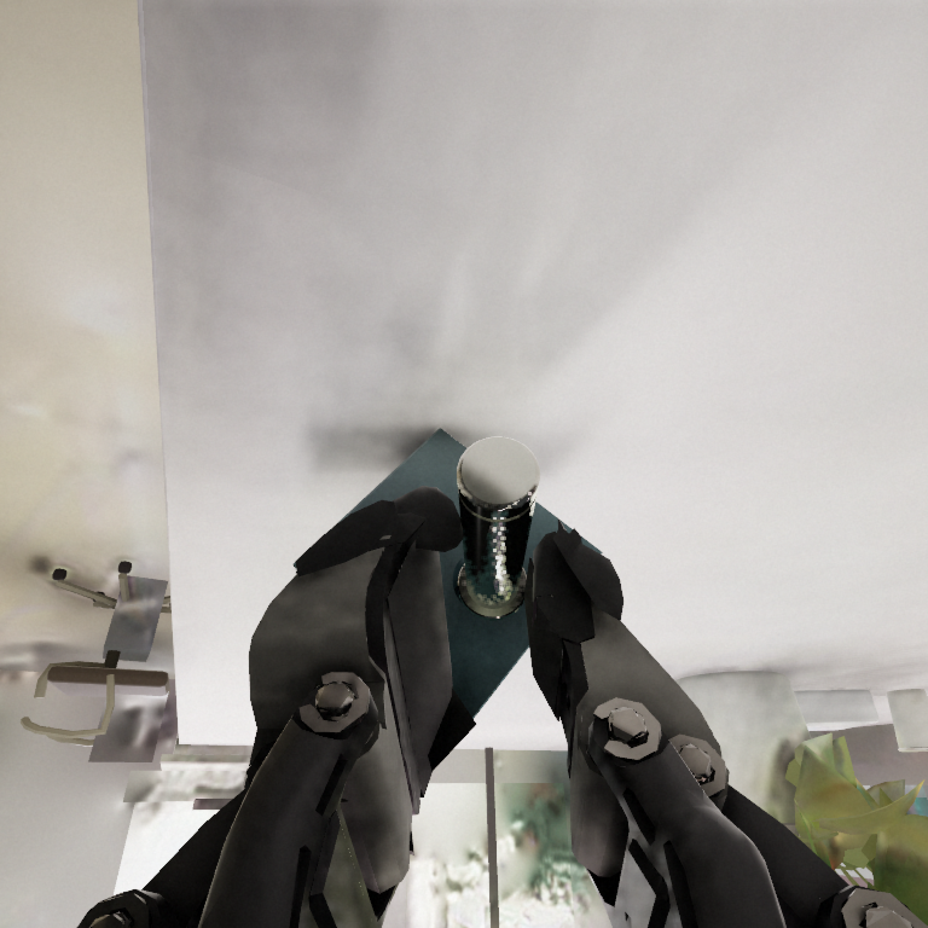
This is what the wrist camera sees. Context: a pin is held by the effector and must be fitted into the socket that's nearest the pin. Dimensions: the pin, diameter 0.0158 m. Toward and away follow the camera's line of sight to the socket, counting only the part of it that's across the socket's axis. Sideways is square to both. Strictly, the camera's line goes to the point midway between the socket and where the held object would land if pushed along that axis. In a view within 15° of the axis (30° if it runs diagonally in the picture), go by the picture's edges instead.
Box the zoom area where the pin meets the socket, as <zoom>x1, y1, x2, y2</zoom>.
<zoom>320, 400, 630, 710</zoom>
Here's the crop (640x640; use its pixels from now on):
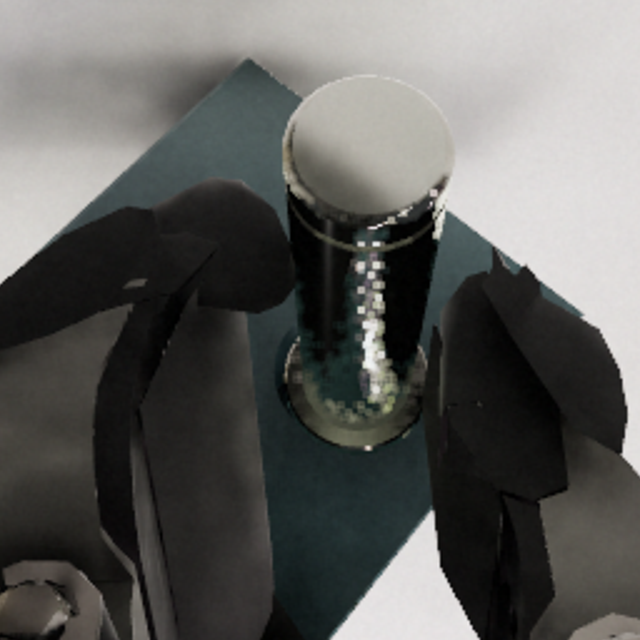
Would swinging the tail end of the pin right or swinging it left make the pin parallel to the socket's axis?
right
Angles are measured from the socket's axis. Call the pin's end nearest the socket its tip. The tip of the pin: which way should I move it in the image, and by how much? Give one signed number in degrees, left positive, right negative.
5°
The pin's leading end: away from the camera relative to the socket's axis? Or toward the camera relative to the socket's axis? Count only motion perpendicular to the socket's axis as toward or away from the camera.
toward
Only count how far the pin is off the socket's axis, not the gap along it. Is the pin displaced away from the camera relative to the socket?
No
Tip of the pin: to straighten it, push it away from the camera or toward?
Toward
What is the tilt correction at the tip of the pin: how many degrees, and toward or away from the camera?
3° toward the camera
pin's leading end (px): (356, 384)
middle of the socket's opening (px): (345, 372)
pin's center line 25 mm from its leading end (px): (360, 308)
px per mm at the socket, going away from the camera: 7.6
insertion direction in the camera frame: [-0.07, 0.49, 0.87]
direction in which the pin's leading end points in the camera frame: [0.03, 0.47, 0.88]
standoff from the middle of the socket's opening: 17 mm
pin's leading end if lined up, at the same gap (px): (361, 325)
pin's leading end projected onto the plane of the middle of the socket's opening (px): (340, 426)
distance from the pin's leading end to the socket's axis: 7 mm
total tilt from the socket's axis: 6°
